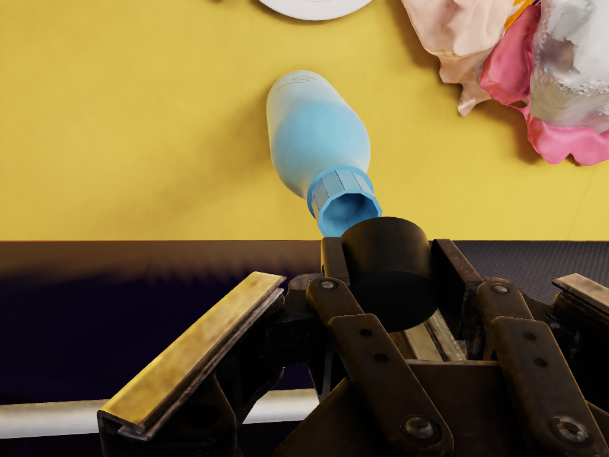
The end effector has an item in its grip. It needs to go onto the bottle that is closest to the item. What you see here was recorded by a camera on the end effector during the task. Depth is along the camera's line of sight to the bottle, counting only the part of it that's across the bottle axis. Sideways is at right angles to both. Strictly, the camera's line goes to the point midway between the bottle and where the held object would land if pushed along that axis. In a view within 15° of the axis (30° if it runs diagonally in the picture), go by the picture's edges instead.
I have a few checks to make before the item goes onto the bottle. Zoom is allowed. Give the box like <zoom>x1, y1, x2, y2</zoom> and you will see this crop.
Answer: <zoom>310, 150, 510, 350</zoom>
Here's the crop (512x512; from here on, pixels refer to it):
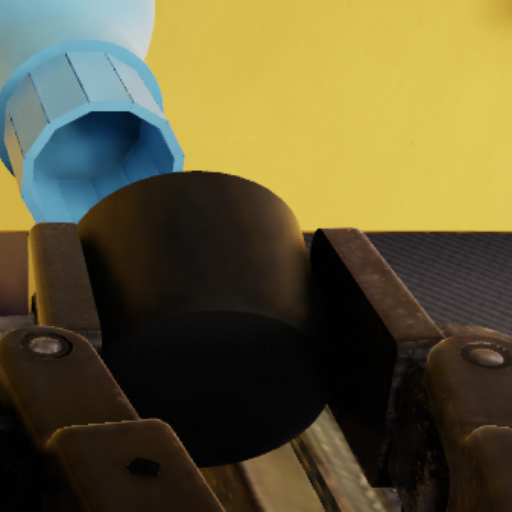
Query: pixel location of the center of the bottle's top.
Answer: x=103, y=177
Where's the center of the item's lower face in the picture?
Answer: x=182, y=259
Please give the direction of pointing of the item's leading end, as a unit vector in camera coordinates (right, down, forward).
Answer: [0.01, -0.68, 0.73]
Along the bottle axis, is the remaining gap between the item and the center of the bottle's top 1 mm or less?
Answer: no
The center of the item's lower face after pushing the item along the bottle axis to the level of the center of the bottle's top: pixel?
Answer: x=126, y=151
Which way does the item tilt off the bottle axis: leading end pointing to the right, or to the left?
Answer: right
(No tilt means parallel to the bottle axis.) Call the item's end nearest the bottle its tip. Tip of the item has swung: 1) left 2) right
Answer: 2
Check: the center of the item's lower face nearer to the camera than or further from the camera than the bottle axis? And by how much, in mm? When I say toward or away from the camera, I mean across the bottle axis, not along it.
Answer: nearer, 2.9 mm
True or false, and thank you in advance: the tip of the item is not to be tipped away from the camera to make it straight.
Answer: False
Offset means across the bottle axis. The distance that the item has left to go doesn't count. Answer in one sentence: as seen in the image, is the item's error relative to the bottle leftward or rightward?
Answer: Its error is rightward.
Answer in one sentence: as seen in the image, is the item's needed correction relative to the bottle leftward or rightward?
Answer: Its needed correction is leftward.
